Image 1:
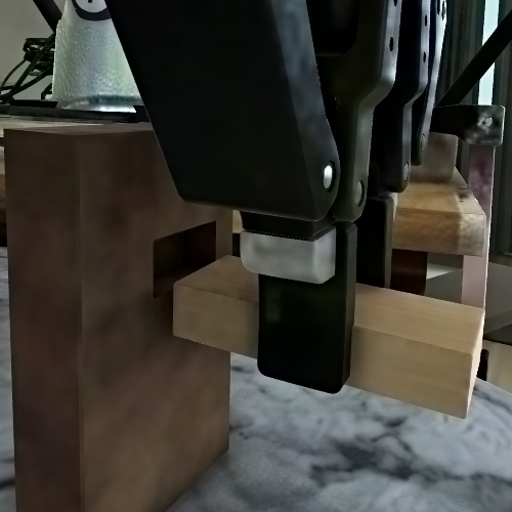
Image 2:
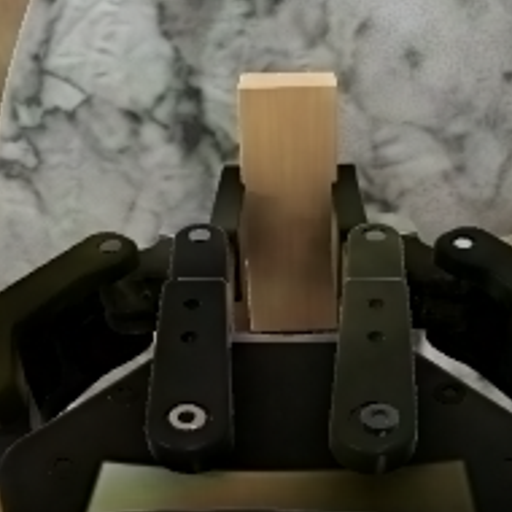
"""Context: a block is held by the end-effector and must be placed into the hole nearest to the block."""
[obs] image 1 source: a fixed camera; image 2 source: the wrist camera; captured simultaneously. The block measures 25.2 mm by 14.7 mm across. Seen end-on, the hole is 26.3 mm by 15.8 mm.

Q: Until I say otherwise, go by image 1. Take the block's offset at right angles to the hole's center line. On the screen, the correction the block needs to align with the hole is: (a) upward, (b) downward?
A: (a) upward

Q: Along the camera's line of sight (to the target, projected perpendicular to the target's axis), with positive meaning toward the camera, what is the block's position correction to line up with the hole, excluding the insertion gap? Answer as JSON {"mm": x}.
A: {"mm": 3.5}

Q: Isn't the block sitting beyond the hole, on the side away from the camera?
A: Yes

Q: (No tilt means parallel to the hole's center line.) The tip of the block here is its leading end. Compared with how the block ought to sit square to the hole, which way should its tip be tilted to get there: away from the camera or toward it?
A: Away from the camera

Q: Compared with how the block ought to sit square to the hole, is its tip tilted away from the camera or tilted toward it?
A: Toward it
